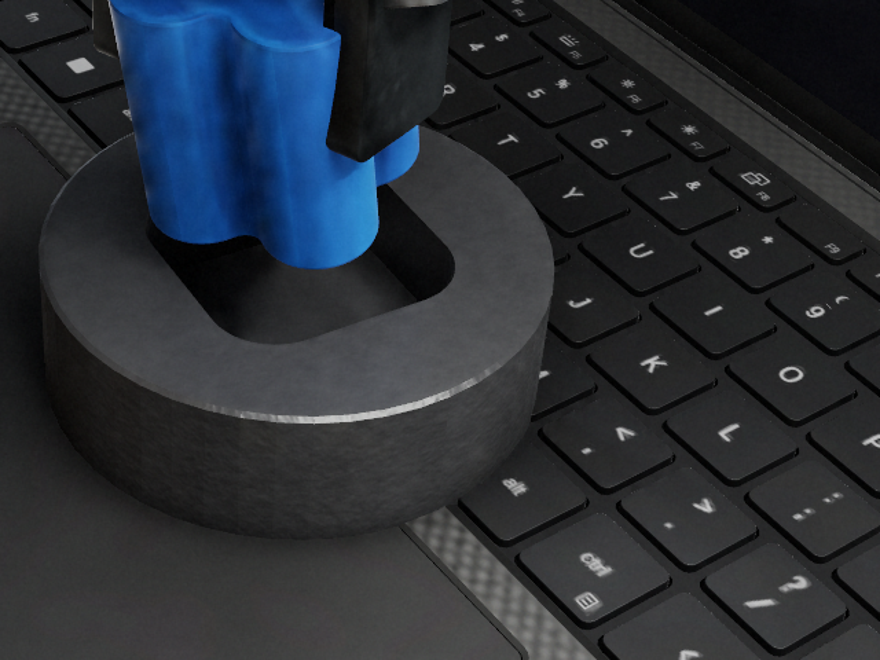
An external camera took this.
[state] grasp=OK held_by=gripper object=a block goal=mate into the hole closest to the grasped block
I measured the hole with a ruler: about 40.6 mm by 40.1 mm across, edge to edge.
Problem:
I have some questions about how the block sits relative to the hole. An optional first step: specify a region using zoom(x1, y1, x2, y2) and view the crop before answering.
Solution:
zoom(60, 0, 590, 530)
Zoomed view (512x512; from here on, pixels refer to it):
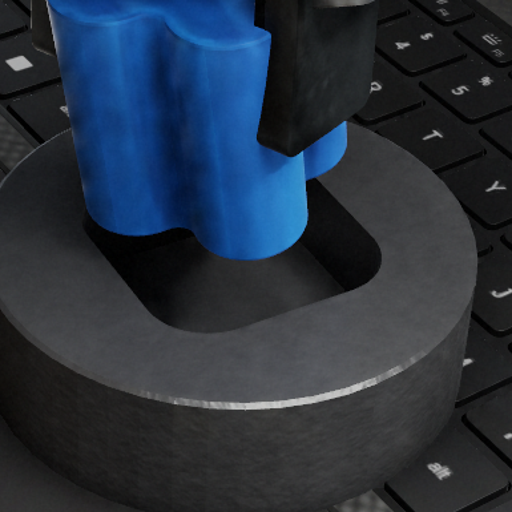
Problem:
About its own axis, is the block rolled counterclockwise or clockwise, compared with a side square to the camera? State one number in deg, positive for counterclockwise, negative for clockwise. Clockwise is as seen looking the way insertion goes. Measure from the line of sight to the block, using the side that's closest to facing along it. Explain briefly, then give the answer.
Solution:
Across its lower end, its midline runs from (114,148) to (324,194)
Square to the camera, that would run from (105,183) to (330,159)
So it's rolled about 26° clockwise
=> -26
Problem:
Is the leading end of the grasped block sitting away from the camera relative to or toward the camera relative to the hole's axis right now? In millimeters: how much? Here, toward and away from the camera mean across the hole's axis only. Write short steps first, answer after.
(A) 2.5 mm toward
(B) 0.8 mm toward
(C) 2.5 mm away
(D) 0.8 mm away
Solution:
Lower end at (218,171), hole at (231,236)
Gap along the axis ≈ 10.9 mm
Pushed straight in, it lands at (215,225)
Its miss has a component of 9.7 px away from the camera
Scale that way ≈ 3.86 px/mm
Offset = 9.7 / 3.86 = 2.5 mm
=> C
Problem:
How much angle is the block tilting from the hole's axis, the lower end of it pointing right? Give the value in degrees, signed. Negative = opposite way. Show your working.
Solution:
Lower end at (218,171)
30 mm back along its center line: (201,19)
If it were straight, that would be at (225,6)
The difference has a component of 23.4 px left
At about 6.85 px/mm, that's 23.4 / 6.85 = 3.4 mm
Its upper end leans asin(3.4 / 30) = 7° that way, so its lower end points right
=> 7
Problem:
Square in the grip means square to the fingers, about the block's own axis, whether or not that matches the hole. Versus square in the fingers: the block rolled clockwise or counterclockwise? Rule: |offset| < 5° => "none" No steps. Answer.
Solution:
counterclockwise
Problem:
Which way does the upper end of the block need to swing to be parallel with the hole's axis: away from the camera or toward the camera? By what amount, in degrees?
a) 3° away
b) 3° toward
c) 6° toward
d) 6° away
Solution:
d
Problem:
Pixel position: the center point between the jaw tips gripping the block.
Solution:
(199,82)
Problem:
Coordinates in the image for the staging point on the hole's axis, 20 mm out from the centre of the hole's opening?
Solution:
(236,133)
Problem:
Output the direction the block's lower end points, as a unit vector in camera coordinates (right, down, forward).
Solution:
[0.03, 0.68, 0.73]
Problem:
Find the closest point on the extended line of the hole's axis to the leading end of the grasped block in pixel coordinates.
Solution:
(234,181)
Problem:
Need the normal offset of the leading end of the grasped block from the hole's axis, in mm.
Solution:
3.6 mm
